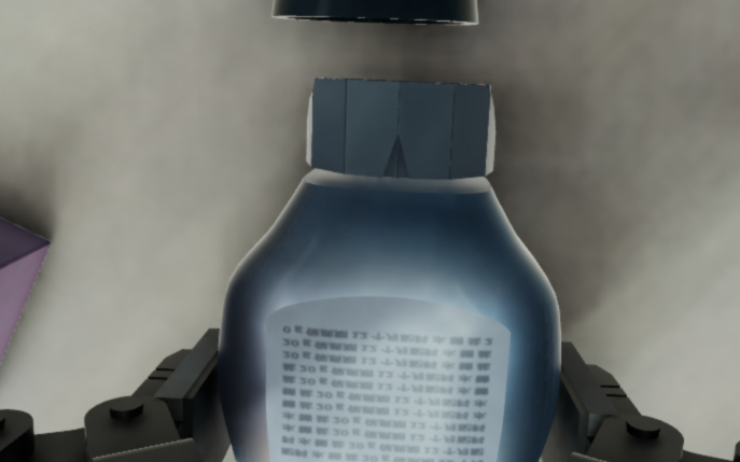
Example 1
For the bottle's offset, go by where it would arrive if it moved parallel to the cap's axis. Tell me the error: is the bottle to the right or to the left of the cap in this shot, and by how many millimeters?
To the right, 5.4 millimeters
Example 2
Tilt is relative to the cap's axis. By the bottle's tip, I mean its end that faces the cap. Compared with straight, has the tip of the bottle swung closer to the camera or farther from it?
farther
